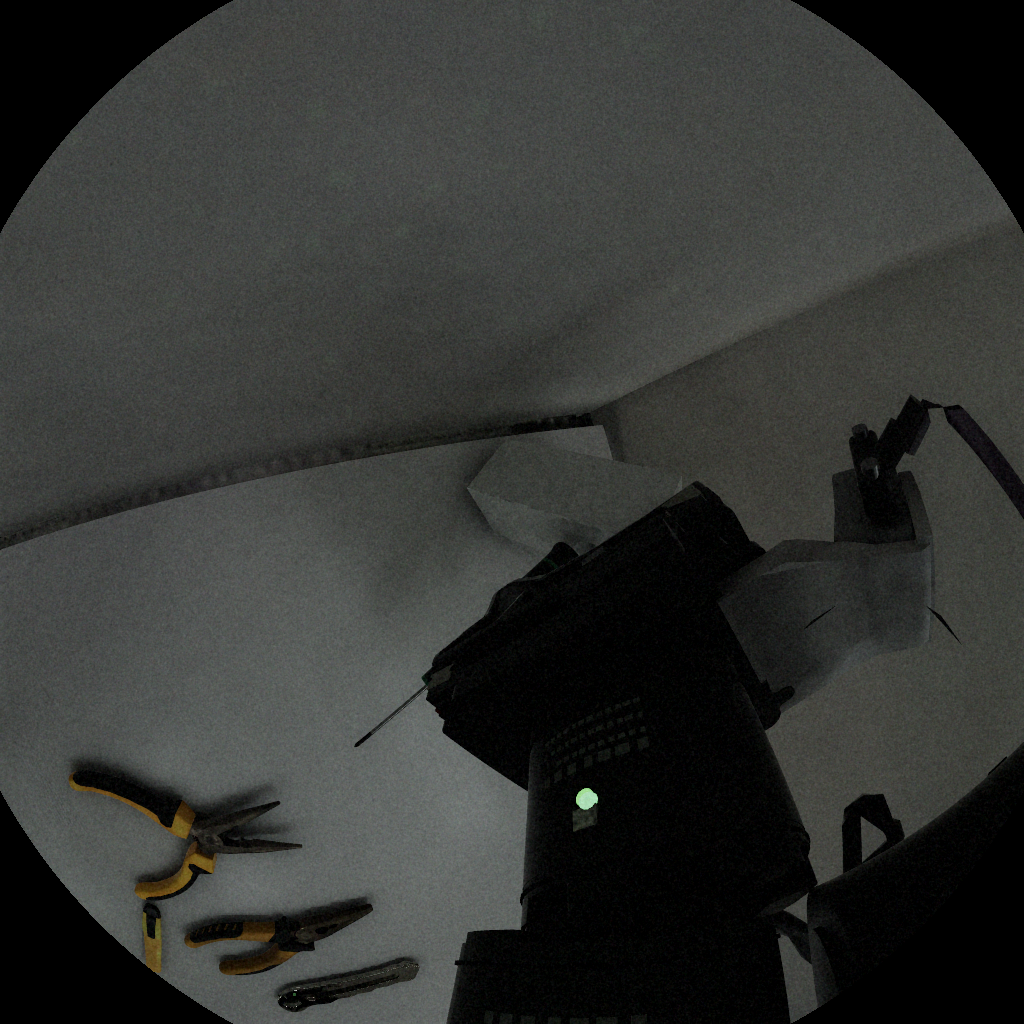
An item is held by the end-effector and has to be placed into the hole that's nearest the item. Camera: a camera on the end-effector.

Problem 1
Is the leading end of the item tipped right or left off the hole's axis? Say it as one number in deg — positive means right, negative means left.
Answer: 14
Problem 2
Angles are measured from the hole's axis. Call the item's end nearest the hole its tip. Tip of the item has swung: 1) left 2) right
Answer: 2
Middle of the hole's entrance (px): [594, 555]
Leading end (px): [570, 553]
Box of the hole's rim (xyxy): [575, 541, 613, 567]
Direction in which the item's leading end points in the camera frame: [0.72, -0.62, 0.31]
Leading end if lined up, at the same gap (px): [589, 563]
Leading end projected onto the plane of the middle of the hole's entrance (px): [575, 545]
